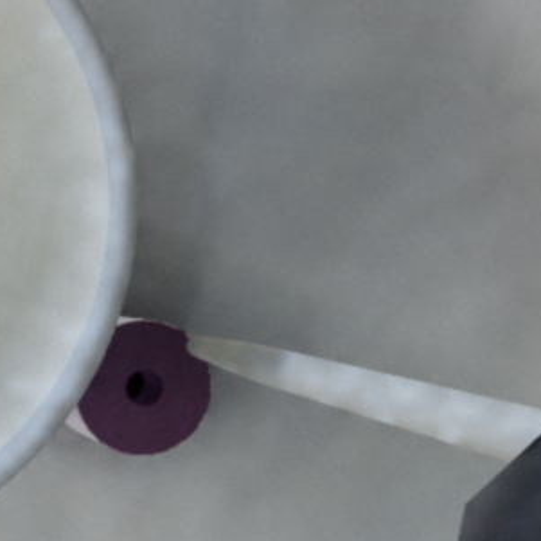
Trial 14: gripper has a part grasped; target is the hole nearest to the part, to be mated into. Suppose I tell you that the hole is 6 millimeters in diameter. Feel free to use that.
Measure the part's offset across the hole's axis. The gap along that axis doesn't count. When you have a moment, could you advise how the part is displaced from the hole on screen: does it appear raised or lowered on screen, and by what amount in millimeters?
Raised, 7.1 mm
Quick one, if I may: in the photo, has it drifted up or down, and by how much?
Up, 7.1 mm
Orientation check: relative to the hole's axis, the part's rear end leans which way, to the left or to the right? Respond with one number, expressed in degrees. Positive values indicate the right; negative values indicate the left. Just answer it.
0
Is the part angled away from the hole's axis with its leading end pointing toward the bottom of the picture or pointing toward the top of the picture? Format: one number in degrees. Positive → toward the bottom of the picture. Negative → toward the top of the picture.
-1
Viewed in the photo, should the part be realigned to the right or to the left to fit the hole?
Left
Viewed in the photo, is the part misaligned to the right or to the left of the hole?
Right
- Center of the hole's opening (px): (144, 387)
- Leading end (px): (195, 345)
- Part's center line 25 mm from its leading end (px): (228, 354)
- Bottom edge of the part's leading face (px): (195, 356)
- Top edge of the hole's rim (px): (144, 369)
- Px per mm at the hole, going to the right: 6.1
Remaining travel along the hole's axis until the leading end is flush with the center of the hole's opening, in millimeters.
Unclear from nearly end-on: probably 2 to 33 mm. A look from the side would help.
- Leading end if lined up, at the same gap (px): (151, 389)
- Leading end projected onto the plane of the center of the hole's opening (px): (188, 344)
